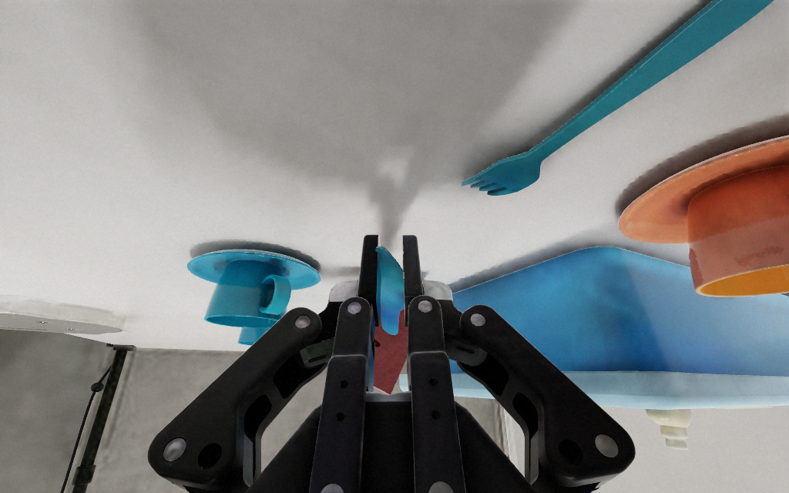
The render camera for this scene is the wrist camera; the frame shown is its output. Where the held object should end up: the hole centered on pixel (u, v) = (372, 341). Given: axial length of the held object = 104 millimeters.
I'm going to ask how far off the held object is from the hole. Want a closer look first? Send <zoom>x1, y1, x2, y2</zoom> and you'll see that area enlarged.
<zoom>340, 270, 440, 370</zoom>
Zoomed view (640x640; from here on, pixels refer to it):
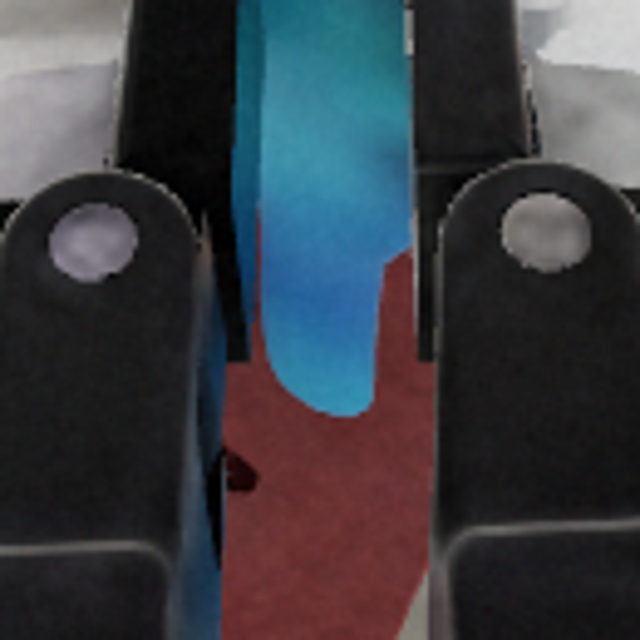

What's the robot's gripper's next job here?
Swing the held object's rear end 8° right and 11° down in the image, pivoting on its leading end. Move the held object 9.0 mm left and 2.9 mm down in the image. Then guide it straight in.

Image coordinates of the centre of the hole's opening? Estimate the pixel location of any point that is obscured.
[207, 459]

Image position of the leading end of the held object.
[320, 401]

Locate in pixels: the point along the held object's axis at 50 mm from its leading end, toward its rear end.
[321, 210]

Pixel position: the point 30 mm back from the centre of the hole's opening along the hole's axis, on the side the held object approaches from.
[235, 428]

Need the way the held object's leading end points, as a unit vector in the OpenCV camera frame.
[-0.01, 0.54, 0.84]

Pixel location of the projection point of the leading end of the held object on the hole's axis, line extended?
[235, 428]

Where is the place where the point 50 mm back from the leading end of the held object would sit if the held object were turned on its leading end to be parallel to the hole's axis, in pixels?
[406, 322]
